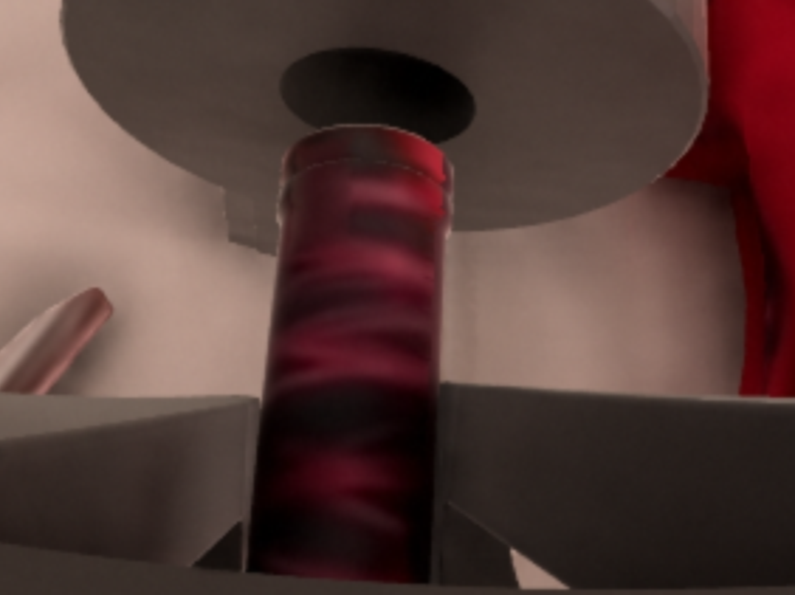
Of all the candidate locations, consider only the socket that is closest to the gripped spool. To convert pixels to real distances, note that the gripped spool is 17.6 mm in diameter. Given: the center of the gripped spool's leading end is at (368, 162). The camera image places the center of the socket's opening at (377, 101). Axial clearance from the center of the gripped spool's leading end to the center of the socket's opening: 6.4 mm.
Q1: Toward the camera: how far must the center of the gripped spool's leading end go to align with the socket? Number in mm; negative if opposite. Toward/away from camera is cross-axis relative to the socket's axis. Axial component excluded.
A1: +2
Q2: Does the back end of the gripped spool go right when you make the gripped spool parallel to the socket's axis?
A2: no
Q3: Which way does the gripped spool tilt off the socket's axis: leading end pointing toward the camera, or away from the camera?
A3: away
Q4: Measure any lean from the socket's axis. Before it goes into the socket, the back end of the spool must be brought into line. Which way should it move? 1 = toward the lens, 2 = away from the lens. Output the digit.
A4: 2
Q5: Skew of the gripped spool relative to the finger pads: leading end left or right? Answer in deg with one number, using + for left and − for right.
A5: 0
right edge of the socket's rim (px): (474, 116)
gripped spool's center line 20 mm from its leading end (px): (354, 346)
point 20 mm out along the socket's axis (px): (349, 280)
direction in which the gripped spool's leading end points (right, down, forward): [0.06, -0.86, 0.51]
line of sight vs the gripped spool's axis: 61°
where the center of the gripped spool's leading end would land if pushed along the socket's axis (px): (376, 108)
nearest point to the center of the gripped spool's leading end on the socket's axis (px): (368, 155)
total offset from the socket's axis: 2 mm
